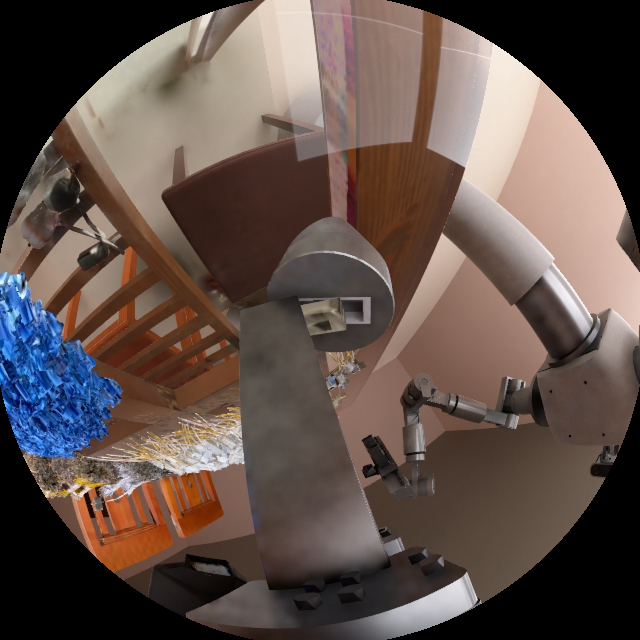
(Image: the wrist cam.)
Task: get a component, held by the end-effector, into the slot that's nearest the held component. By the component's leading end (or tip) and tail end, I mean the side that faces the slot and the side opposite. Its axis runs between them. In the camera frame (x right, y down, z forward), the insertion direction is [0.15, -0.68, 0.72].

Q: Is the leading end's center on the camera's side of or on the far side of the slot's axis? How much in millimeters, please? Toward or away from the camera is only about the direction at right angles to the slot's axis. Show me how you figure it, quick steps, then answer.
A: Leading end at [310, 313], slot at [328, 311]
Gap along the axis ≈ 1.4 mm
Pushed straight in, it lands at [311, 311]
Its miss has a component of 3.9 px away from the camera
Scale that way ≈ 1.76 px/mm
Offset = 3.9 / 1.76 = 2.2 mm
Answer: 2.2 mm to the far side
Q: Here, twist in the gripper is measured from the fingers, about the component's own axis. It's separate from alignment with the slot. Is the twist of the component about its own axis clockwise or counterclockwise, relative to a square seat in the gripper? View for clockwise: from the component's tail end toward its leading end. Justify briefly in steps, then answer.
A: Across its leading end, its midline runs from [280, 319] to [343, 307]
Square in the fingers, that would run from [278, 314] to [344, 312]
So it's rolled about 11° counterclockwise
Answer: counterclockwise
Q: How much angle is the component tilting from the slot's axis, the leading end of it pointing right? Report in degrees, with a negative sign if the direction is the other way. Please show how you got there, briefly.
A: Leading end at [310, 313]
10 mm back along its center line: [308, 330]
If it were straight, that would be at [306, 330]
The difference has a component of 2.0 px right
At about 2.57 px/mm, that's 2.0 / 2.57 = 0.8 mm
Its tail end leans asin(0.8 / 10) = 5° that way, so its leading end points left
Answer: -5
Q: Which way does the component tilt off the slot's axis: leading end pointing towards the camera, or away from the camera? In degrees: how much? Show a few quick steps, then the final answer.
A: If it were straight, the component would be seen about 43° from end-on
It's seen about 43° from end-on
Its tail end leans 43 - 43 = 0°
Answer: 0°
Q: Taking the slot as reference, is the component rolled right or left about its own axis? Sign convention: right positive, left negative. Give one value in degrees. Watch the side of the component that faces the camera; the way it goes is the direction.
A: -9
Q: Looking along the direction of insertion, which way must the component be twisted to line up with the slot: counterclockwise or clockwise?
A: clockwise
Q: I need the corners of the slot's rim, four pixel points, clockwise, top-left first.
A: [292, 301], [363, 299], [363, 321], [298, 321]
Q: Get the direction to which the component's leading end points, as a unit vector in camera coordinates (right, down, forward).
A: [0.07, -0.69, 0.72]
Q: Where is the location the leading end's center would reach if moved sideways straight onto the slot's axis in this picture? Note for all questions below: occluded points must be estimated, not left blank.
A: [328, 313]
